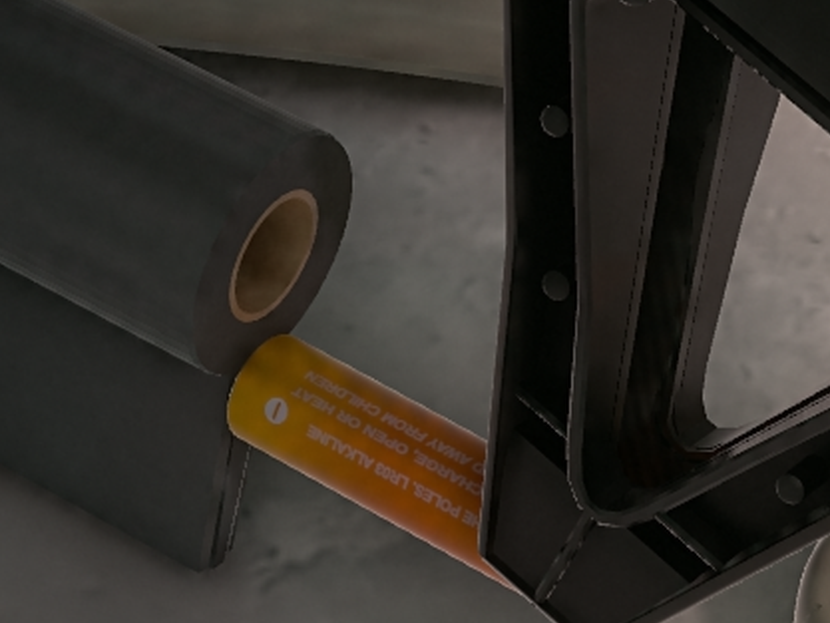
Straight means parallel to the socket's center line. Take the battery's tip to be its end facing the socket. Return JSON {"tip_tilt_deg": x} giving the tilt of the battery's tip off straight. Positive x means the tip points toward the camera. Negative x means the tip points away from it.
{"tip_tilt_deg": -2}
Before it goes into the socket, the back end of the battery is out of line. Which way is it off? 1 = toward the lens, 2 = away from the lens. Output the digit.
1
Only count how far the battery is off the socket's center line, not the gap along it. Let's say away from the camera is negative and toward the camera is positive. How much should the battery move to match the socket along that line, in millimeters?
+7.0 mm
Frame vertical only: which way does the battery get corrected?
Toward the top
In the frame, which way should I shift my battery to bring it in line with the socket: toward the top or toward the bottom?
top
